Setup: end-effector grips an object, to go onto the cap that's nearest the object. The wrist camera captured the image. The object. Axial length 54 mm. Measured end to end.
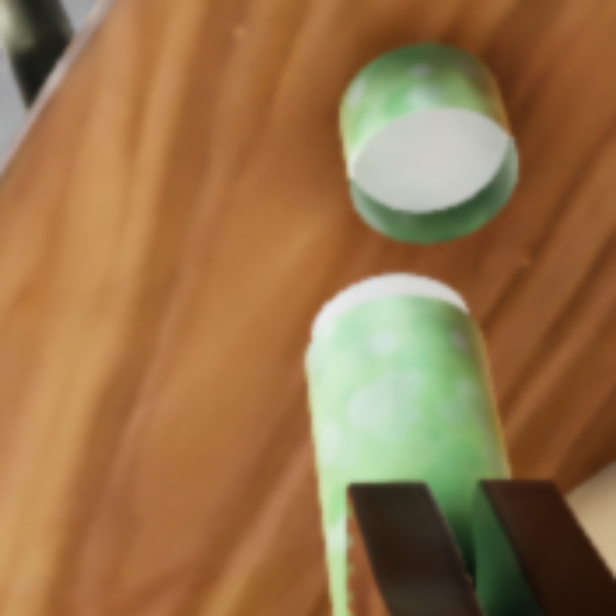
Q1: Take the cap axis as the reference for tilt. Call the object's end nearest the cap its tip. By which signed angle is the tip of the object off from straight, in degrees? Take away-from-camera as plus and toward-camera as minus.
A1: -8°
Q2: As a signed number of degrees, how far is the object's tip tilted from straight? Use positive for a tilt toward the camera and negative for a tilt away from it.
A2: +8°
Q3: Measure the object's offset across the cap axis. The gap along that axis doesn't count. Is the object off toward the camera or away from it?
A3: away
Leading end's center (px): (389, 321)
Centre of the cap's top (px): (428, 152)
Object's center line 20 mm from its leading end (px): (414, 475)
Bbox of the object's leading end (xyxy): [311, 267, 467, 372]
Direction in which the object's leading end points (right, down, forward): [0.00, -0.74, 0.67]
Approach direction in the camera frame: [0.02, -0.65, 0.76]
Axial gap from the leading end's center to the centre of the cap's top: 22 mm
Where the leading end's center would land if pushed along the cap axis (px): (366, 193)
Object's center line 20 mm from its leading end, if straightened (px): (412, 457)
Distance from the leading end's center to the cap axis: 8 mm
